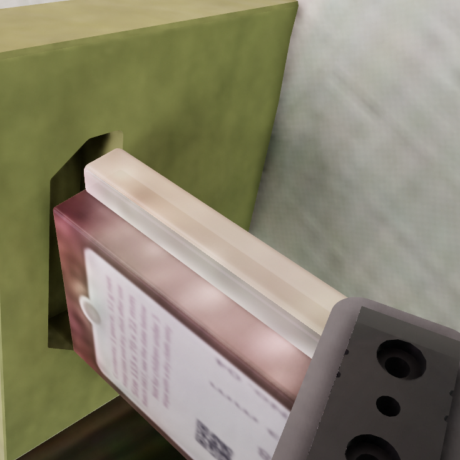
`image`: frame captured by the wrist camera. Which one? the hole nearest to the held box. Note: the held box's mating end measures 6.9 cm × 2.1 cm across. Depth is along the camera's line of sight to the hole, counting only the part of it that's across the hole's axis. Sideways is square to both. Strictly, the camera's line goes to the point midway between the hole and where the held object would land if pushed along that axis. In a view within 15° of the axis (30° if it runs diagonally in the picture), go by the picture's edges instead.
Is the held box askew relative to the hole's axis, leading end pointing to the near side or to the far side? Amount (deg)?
near side, 3.3 degrees
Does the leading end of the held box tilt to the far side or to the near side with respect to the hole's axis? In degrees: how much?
near side, 3.3 degrees
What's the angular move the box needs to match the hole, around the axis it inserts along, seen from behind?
10.9 degrees clockwise
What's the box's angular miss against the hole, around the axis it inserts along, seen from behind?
10.9 degrees counterclockwise
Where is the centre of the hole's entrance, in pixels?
(83, 257)
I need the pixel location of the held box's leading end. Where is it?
(94, 266)
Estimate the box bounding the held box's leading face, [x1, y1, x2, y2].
[53, 146, 127, 349]
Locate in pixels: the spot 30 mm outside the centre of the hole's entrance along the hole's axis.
(159, 319)
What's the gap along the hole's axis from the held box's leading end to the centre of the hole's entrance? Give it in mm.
5.2 mm
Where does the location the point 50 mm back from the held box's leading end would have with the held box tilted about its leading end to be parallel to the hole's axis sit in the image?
(238, 384)
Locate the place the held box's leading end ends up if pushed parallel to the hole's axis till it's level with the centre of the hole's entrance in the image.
(82, 256)
